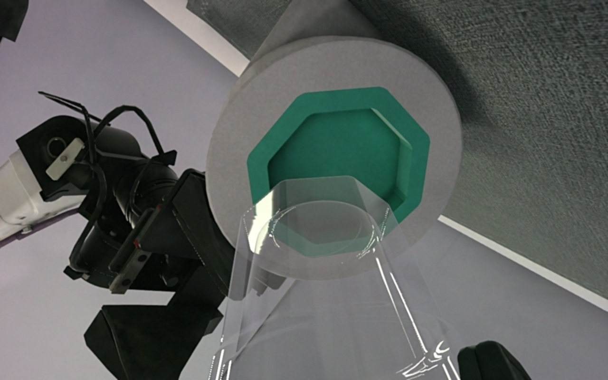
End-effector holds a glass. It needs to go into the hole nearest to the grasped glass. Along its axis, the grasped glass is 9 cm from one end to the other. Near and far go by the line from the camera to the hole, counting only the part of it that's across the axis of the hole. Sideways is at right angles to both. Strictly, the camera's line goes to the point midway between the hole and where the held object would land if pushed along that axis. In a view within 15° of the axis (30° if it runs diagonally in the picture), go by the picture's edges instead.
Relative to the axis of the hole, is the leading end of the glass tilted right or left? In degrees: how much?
11 degrees right

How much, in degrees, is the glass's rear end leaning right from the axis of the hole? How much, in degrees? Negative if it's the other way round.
-11

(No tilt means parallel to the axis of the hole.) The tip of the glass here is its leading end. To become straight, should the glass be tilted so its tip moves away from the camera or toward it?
It should be tilted so its tip moves away from the camera.

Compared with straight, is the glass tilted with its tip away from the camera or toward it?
It's tilted with its tip toward the camera.

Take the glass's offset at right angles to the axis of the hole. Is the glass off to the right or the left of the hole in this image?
The left

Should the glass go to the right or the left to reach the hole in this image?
The right

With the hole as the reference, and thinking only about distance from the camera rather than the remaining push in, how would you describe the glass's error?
Further from the camera than the target
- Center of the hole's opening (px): [341, 182]
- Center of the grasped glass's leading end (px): [315, 229]
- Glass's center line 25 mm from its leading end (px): [323, 280]
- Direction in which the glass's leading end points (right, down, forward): [-0.09, -0.69, 0.72]
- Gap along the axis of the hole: 15.5 mm
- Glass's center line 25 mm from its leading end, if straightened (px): [329, 267]
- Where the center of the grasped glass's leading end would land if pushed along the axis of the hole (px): [309, 211]
